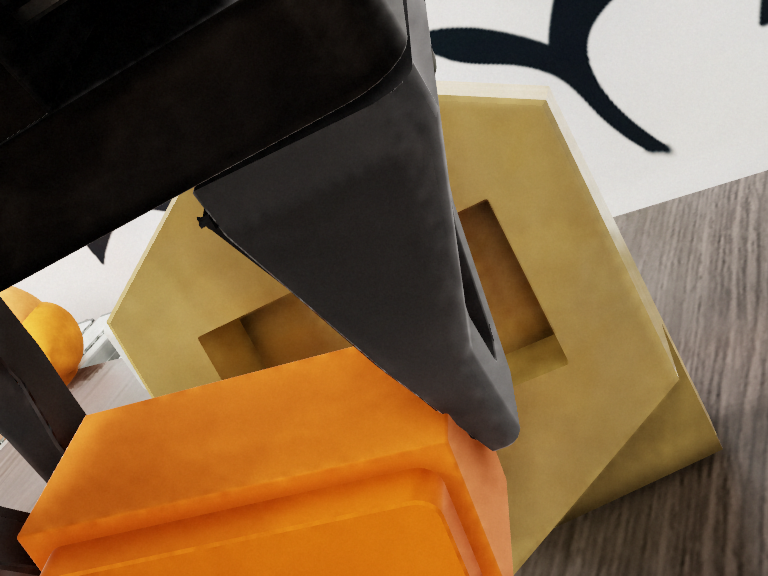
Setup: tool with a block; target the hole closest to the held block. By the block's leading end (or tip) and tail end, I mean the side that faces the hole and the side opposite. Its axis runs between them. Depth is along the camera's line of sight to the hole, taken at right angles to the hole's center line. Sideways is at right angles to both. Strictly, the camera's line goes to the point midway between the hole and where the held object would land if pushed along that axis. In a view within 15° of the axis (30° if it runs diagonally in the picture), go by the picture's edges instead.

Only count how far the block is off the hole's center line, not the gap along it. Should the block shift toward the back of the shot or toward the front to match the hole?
Toward the front
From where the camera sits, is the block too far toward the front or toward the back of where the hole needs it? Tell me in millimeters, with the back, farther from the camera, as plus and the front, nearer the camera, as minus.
+9 mm
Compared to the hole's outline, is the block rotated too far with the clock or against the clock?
with
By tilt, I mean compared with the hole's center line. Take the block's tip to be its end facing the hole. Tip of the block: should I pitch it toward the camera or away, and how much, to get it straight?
Away, 8.6°
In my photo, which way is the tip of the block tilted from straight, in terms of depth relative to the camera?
Toward the camera
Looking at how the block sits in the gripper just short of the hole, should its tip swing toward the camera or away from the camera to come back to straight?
Its tip should swing 8.6° away from the camera.
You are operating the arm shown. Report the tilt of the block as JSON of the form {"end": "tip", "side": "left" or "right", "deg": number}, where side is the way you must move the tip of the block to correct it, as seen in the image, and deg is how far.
{"end": "tip", "side": "right", "deg": 12.3}
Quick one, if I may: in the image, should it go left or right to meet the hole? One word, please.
right
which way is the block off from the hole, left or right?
left
